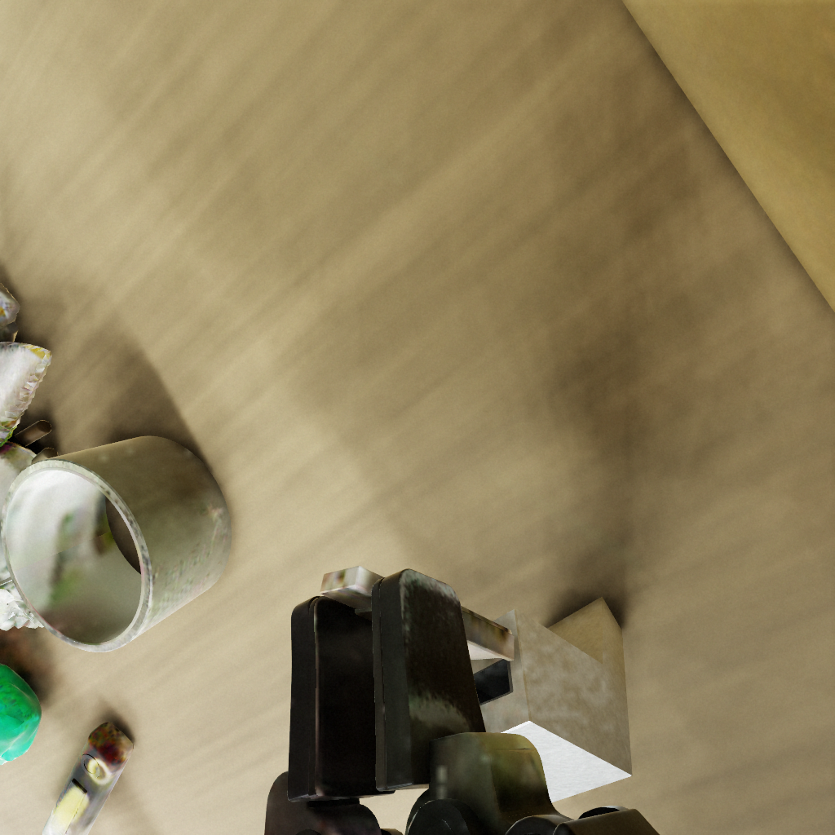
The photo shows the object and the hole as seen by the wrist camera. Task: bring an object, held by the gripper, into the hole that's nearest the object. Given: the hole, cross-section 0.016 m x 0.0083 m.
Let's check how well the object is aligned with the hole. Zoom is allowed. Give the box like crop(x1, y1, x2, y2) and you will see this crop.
crop(310, 440, 620, 750)
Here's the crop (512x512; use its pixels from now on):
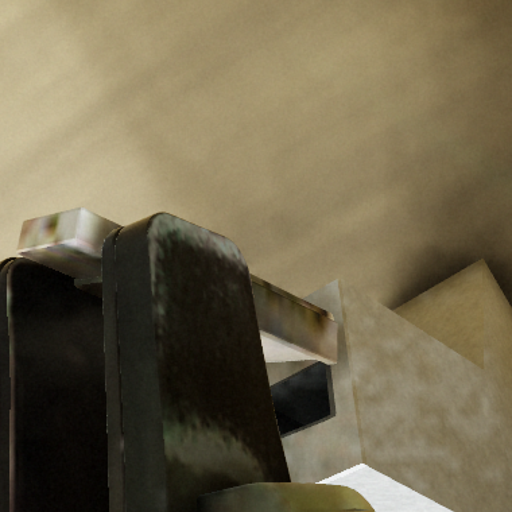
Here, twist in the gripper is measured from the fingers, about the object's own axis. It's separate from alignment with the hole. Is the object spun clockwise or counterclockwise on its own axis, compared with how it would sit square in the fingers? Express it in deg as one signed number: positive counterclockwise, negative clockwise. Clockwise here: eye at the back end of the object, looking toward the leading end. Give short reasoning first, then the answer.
Across its leading end, its midline runs from (297, 366) to (299, 319)
Square in the fingers, that would run from (302, 365) to (294, 320)
So it's rolled about 15° clockwise
=> -15
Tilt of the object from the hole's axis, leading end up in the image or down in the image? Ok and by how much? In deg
Up, 4°
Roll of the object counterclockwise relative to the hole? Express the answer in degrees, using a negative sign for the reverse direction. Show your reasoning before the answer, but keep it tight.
Across its leading end, its midline runs from (297, 366) to (299, 319)
Matched to the hole, that would run from (303, 365) to (294, 320)
So it's rolled about 16° clockwise
=> -16
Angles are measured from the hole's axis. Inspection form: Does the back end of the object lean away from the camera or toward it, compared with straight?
The back end leans 11° toward the camera.
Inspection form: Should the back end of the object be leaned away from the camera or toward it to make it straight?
The back end should be leaned 11° away from the camera.
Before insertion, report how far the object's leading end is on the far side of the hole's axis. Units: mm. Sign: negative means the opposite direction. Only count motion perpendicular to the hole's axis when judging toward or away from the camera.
0.3
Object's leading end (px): (298, 342)
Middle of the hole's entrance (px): (289, 406)
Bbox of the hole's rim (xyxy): [252, 363, 330, 443]
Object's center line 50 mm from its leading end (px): (67, 239)
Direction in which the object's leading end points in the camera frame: [0.67, 0.50, 0.55]
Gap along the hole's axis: 3.1 mm
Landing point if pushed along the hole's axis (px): (311, 350)
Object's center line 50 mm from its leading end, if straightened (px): (50, 197)
